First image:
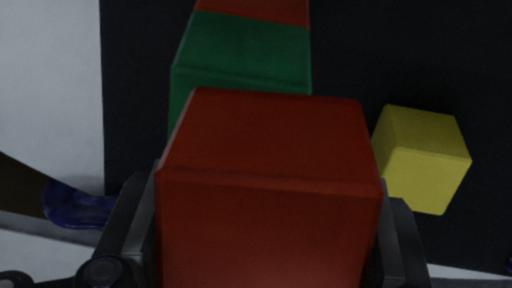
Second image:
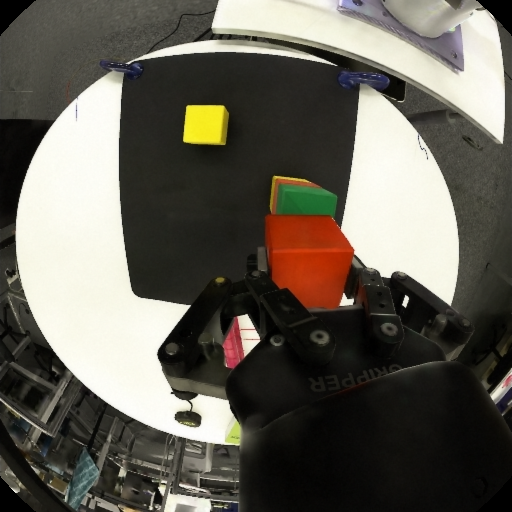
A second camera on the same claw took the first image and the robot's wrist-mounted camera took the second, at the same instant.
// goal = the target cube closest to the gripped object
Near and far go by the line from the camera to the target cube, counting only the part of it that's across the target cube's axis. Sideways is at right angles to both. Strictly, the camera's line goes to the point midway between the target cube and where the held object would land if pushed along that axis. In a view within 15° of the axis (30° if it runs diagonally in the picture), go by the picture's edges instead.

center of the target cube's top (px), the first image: (233, 135)
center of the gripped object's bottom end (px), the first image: (270, 163)
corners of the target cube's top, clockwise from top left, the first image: (171, 68), (310, 90), (286, 192), (166, 174)
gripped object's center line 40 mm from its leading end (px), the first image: (264, 244)
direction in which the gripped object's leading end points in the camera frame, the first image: [0.06, -0.47, 0.88]
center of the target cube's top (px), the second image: (308, 219)
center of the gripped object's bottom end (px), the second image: (297, 243)
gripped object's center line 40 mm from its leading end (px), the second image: (306, 274)
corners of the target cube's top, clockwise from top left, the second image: (284, 189), (337, 196), (328, 246), (278, 242)
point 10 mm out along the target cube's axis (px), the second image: (310, 222)
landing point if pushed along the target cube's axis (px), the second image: (291, 231)
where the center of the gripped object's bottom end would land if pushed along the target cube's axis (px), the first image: (274, 112)
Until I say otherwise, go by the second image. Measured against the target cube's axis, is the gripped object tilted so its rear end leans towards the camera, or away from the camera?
away
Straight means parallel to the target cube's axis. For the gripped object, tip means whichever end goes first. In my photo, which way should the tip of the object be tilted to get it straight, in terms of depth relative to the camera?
Away from the camera
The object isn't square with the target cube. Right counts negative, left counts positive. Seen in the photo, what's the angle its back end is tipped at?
5°
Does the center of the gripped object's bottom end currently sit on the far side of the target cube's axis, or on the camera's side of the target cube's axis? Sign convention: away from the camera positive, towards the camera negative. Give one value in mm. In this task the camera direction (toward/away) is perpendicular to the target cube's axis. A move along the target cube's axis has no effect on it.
1.8
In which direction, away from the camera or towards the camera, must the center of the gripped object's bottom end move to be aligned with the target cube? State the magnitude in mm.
towards, 1.8 mm
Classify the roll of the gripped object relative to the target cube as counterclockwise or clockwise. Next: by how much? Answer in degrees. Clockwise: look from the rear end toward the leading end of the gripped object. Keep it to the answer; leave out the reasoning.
counterclockwise, 5°
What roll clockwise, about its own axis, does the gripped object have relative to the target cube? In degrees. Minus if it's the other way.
-5
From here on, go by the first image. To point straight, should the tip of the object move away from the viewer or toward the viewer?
toward
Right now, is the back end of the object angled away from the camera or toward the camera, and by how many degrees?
Toward the camera, 9 degrees
